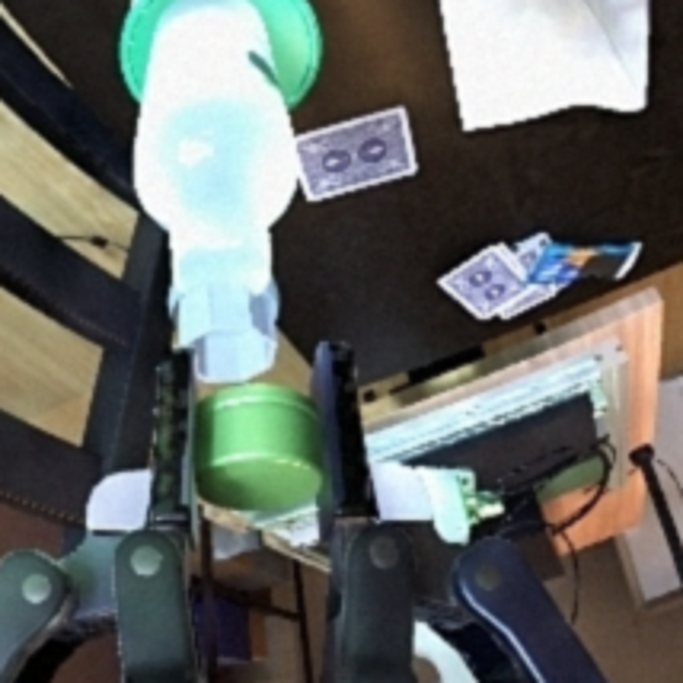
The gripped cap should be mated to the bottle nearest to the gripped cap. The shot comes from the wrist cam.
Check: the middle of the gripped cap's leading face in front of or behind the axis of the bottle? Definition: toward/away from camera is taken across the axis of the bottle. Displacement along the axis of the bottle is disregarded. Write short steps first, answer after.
Leading end at [255, 419], bottle at [227, 355]
Gap along the axis ≈ 13.8 mm
Pushed straight on, it lands at [250, 366]
Its miss has a component of 12.8 px away from the viewer
Scale that way ≈ 2.62 px/mm
Offset = 12.8 / 2.62 = 4.9 mm
=> behind

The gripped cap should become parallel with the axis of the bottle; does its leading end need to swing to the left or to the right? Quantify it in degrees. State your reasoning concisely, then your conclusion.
Leading end at [255, 419]
10 mm back along its center line: [257, 461]
If it were straight, that would be at [259, 461]
The difference has a component of 2.8 px to the left
At about 4.92 px/mm, that's 2.8 / 4.92 = 0.6 mm
Its rear end leans asin(0.6 / 10) = 3° that way, so its leading end points to the right
=> left, 3°

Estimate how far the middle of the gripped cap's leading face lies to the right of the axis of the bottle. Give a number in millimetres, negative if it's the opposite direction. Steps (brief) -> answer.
Leading end at [255, 419], bottle at [227, 355]
Gap along the axis ≈ 13.8 mm
Pushed straight on, it lands at [250, 366]
Its miss has a component of 22.5 px to the right
Scale that way ≈ 4.52 px/mm
Offset = 22.5 / 4.52 = 5.0 mm
=> 5.0
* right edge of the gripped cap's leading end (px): [320, 416]
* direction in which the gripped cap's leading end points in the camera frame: [-0.03, -0.76, 0.65]
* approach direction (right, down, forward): [-0.09, -0.77, 0.64]
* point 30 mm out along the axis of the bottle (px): [236, 481]
